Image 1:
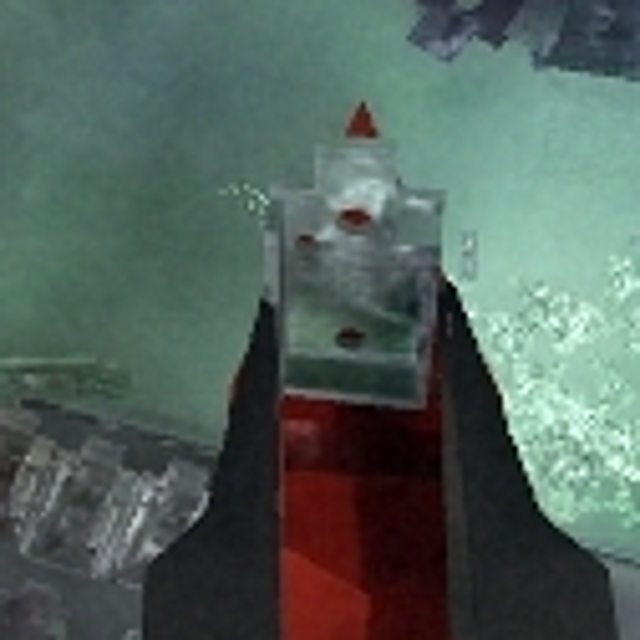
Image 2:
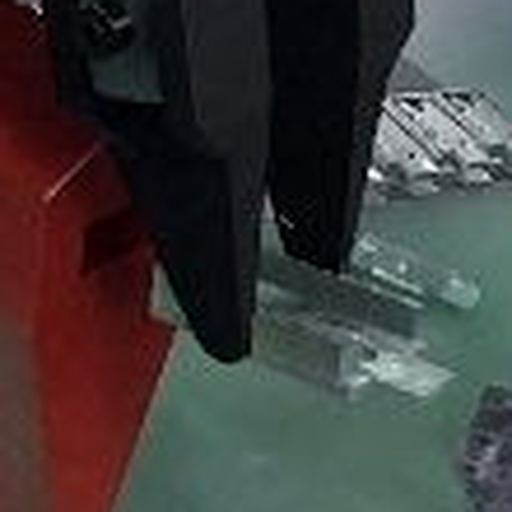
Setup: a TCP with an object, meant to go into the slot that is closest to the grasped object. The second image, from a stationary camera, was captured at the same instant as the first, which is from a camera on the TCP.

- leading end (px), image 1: (349, 379)
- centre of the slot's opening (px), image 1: (366, 449)
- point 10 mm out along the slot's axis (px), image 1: (369, 391)
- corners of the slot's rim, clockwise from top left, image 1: (286, 421), (447, 429), (451, 480), (283, 471)
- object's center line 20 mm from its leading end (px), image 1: (352, 272)
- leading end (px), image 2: (194, 272)
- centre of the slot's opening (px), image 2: (135, 227)
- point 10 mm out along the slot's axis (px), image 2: (193, 263)
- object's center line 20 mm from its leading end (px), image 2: (319, 323)
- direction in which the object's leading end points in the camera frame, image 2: [-0.83, -0.39, 0.40]
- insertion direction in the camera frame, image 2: [-0.80, -0.53, 0.30]
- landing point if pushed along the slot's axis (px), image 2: (143, 240)
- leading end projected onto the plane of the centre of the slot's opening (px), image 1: (348, 430)
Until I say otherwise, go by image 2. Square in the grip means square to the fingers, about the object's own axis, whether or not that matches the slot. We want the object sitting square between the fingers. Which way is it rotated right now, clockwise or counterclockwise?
Right now it's rotated clockwise, by 7.8°.
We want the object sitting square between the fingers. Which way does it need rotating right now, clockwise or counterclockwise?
It needs rotating counterclockwise, by 7.8°.
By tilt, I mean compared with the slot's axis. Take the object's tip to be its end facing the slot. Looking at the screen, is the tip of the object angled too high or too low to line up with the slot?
Too low
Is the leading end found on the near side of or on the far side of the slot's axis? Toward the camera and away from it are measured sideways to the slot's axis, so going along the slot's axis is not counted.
far side
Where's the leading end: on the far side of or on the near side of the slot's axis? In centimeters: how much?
0.36 cm to the far side
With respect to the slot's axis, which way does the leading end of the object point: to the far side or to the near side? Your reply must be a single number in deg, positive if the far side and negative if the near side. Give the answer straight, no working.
+5.7
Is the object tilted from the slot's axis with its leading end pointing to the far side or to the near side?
far side
